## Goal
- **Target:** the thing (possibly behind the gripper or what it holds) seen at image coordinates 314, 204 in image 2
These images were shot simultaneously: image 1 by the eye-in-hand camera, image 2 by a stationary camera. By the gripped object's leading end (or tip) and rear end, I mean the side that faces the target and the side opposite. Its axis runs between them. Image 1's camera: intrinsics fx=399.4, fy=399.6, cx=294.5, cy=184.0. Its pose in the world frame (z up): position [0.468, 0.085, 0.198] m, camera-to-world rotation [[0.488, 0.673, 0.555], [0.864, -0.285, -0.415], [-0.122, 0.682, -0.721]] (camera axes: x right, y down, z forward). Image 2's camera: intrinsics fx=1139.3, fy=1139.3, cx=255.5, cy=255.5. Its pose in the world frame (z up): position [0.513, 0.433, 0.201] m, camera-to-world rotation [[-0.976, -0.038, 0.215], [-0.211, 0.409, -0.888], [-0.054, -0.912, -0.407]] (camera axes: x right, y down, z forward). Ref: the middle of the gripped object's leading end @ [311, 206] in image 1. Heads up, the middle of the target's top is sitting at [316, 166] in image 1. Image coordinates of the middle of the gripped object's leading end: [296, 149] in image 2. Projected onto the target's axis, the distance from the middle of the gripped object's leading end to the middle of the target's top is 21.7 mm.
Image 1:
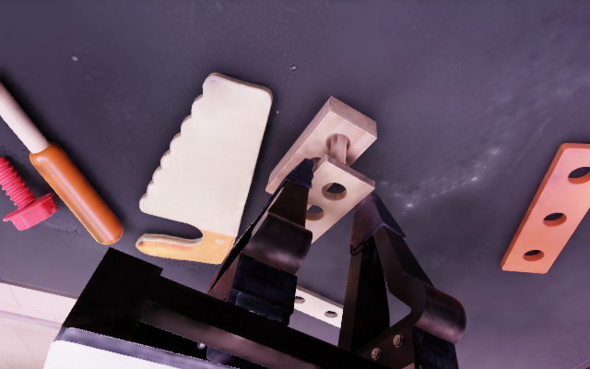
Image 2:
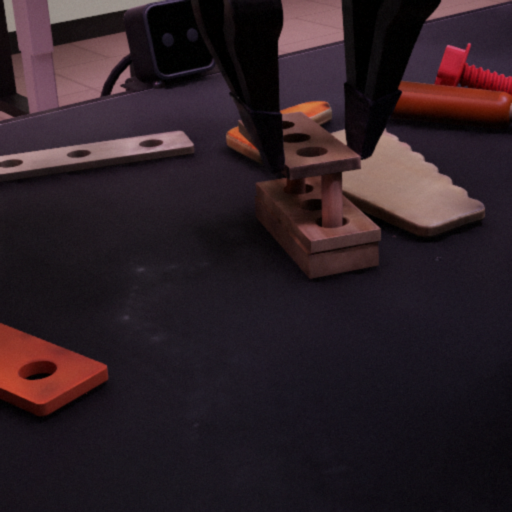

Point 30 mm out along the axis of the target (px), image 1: [311, 205]
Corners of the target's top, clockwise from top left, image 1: [330, 109], [378, 138], [306, 212], [264, 191]
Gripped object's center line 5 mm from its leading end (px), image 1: [310, 213]
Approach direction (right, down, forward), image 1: [0.12, -0.68, 0.72]
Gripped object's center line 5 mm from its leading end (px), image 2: [295, 137]
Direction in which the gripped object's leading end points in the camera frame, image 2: [0.06, 0.92, 0.39]
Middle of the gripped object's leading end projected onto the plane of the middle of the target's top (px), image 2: [298, 199]
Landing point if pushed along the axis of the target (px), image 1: [315, 178]
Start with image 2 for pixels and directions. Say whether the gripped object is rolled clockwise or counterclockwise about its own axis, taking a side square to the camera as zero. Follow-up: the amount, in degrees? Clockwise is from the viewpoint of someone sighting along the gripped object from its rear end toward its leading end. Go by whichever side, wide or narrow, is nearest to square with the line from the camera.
Counterclockwise, 18 deg
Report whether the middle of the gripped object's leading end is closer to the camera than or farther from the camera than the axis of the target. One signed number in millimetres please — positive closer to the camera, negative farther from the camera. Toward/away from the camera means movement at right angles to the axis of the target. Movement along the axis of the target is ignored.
-6
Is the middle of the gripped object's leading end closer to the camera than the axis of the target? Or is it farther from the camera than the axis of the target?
Farther
